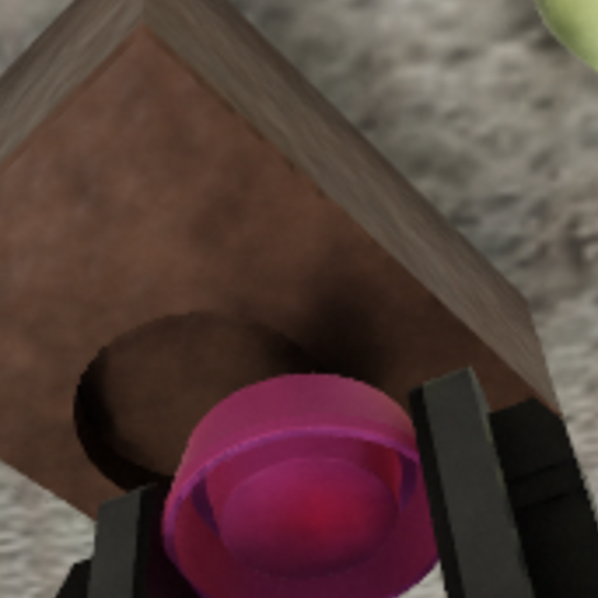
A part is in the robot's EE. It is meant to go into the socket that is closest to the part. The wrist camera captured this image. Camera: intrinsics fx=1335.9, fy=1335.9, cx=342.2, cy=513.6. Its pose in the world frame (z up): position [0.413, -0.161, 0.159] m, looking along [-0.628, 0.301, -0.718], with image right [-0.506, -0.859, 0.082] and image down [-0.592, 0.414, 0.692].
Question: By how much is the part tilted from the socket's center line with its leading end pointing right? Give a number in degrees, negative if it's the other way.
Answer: -2

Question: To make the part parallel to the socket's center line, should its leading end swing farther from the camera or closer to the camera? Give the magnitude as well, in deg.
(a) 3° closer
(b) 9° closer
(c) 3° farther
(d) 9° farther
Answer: c

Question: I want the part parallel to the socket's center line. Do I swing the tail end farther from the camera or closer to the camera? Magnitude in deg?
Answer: 3° closer

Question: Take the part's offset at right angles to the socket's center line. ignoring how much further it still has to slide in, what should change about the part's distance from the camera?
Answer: make it farther

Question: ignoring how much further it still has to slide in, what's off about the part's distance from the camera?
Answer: it's too close

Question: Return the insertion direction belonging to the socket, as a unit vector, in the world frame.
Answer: [0.00, 0.00, -1.00]

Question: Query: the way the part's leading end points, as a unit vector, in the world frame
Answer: [0.07, -0.01, -1.00]

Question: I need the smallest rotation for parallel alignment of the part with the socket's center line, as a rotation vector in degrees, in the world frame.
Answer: [0, 4, 0]

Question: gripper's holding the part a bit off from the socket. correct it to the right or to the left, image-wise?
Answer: to the left

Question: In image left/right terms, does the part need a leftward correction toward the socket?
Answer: Yes

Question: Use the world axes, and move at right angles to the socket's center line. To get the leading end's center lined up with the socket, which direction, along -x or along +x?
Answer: -x

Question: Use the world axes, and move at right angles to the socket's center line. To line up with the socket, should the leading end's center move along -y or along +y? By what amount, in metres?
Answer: 0.0167 m +y
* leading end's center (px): (302, 460)
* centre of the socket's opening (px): (204, 418)
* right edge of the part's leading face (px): (420, 452)
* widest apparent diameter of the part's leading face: 240 px
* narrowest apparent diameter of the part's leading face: 169 px
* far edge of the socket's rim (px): (211, 511)
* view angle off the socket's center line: 40°
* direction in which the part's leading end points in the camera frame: [-0.11, -0.73, 0.67]
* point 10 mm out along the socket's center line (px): (204, 470)
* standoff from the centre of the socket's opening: 0.0246 m
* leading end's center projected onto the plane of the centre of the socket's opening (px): (289, 325)
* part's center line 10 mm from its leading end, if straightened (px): (307, 525)
